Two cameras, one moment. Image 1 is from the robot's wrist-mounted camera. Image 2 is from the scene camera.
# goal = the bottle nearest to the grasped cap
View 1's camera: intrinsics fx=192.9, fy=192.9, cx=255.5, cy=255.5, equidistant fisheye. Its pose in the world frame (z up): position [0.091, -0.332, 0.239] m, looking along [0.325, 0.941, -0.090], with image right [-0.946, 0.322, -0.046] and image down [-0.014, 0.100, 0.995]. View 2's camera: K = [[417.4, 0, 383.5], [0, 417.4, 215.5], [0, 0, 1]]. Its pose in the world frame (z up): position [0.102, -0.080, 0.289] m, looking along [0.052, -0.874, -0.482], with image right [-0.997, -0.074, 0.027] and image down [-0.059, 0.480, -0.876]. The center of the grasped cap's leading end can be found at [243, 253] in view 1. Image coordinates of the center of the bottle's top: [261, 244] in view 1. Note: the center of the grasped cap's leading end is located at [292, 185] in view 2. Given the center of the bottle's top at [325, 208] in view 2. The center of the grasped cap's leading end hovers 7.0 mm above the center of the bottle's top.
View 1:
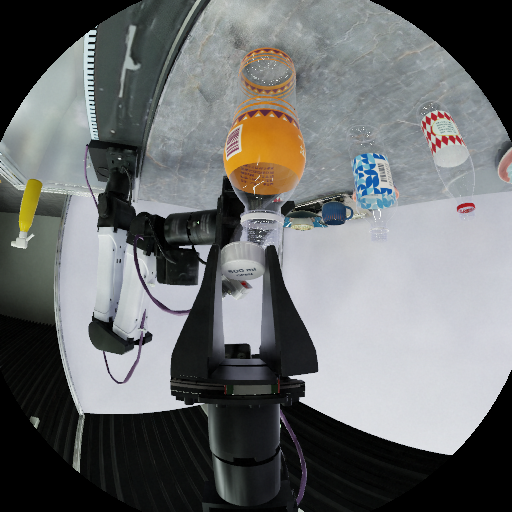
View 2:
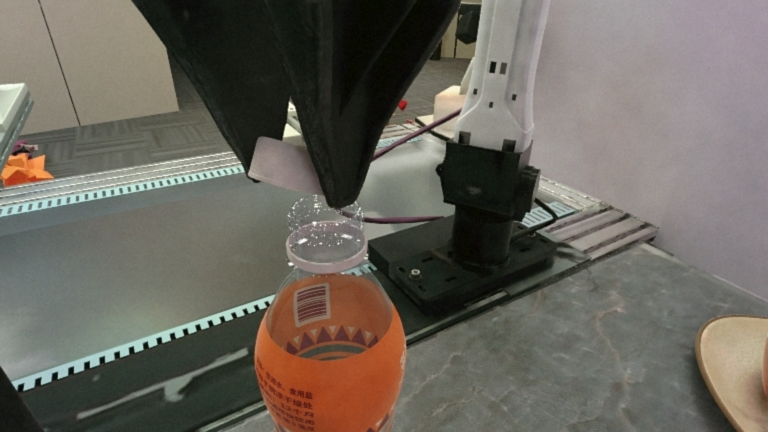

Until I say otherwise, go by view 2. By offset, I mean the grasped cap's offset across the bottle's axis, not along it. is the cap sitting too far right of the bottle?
no

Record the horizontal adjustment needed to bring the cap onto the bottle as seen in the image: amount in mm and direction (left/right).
11 mm right

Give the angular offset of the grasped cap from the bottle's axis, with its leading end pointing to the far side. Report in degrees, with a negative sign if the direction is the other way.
-20

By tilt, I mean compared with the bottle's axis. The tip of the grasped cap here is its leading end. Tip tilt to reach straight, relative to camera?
20° away from the camera.

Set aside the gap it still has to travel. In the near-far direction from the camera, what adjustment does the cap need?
Move it nearer the camera.

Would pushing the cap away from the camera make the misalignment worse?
Yes

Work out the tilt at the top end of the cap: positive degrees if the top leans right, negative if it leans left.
+17°

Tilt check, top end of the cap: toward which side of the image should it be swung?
Left

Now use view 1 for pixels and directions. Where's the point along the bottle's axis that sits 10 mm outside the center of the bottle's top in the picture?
[261, 258]

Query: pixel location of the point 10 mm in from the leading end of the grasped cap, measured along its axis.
[242, 266]

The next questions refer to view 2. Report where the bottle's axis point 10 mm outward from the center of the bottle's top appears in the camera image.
[324, 182]

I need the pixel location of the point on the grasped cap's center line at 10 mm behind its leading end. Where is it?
[298, 157]

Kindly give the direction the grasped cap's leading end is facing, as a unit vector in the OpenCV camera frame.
[-0.25, 0.96, 0.10]

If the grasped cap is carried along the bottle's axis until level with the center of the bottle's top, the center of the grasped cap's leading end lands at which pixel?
[293, 203]

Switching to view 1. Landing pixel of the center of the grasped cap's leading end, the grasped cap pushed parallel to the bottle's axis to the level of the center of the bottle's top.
[243, 243]
